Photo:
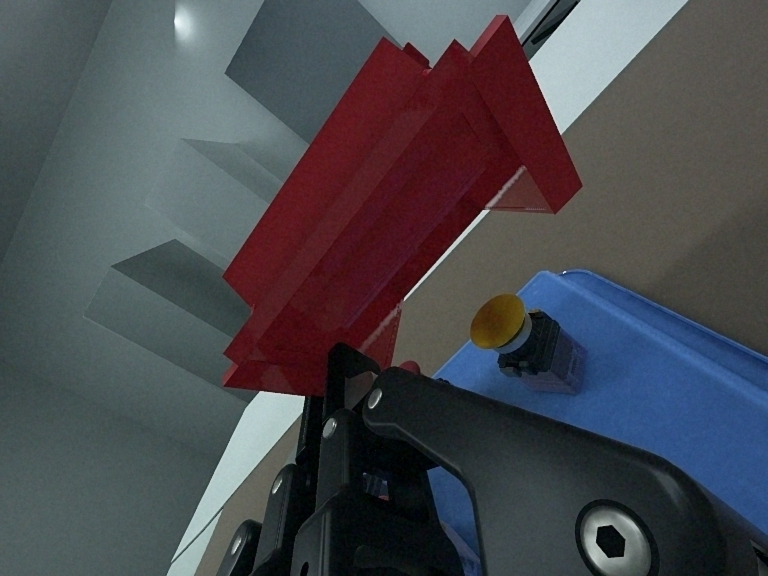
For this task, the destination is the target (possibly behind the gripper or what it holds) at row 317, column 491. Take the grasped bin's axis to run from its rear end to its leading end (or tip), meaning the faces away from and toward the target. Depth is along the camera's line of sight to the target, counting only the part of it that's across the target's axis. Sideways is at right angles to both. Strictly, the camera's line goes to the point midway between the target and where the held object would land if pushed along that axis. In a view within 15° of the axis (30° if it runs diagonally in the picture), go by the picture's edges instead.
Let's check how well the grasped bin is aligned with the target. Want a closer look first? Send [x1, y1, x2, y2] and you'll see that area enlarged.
[298, 90, 768, 560]
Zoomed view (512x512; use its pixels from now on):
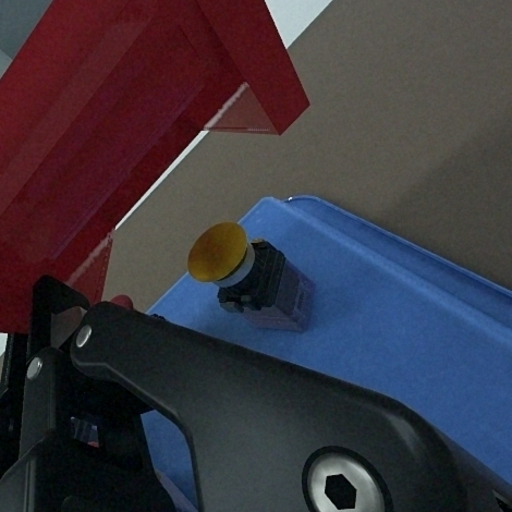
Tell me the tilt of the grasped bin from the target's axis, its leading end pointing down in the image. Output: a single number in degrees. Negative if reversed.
1.1
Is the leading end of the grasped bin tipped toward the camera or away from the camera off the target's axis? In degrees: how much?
toward, 12.3°
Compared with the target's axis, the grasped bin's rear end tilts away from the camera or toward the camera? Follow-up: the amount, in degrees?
away, 12.3°
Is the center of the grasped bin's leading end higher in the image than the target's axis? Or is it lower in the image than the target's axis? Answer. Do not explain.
higher
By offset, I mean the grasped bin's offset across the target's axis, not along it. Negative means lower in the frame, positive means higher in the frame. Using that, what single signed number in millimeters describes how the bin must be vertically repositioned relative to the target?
-5 mm
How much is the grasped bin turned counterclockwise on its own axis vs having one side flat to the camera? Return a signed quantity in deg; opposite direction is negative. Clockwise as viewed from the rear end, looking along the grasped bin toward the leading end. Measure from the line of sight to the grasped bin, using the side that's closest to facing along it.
-5.6
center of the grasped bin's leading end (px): (163,197)
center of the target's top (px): (210,247)
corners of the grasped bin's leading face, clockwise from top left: (210,117), (312,104), (77,344), (107,232)
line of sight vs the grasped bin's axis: 79.1°
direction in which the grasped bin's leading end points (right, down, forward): [0.77, 0.64, 0.07]
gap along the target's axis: 42 mm
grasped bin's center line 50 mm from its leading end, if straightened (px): (91,138)
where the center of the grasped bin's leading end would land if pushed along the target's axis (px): (216,241)
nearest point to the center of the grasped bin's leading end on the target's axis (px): (157,204)
